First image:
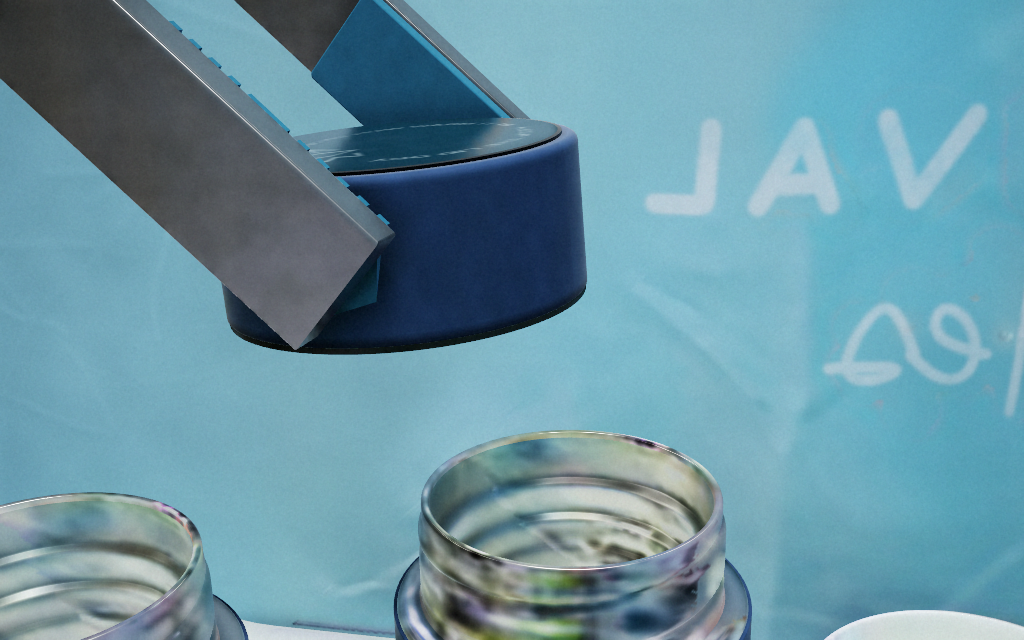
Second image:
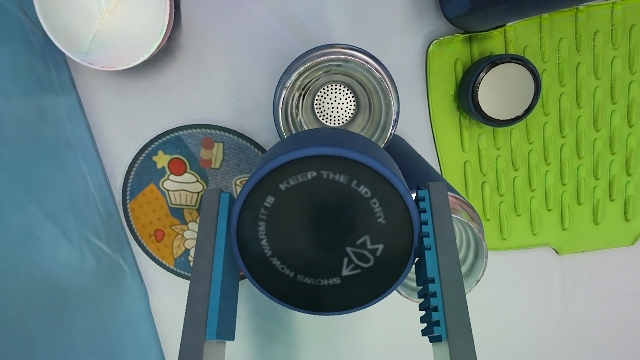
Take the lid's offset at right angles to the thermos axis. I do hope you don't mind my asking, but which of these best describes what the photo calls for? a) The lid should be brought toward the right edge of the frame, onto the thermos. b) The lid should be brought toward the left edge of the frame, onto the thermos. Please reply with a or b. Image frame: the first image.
a

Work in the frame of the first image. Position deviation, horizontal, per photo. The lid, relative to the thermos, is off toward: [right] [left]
Left

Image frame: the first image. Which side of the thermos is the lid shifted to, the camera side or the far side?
The far side, 17 mm.

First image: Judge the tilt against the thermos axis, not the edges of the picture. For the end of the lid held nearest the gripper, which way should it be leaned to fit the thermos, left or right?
right

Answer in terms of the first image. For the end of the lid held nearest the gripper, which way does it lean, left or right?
left

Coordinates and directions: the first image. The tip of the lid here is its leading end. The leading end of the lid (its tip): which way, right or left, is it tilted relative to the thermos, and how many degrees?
Right, 3.6°

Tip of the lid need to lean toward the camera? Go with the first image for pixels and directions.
No

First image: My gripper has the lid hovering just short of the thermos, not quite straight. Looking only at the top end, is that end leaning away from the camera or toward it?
Away from the camera.

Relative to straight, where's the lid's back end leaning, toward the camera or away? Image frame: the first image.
It's leaning away from the camera.
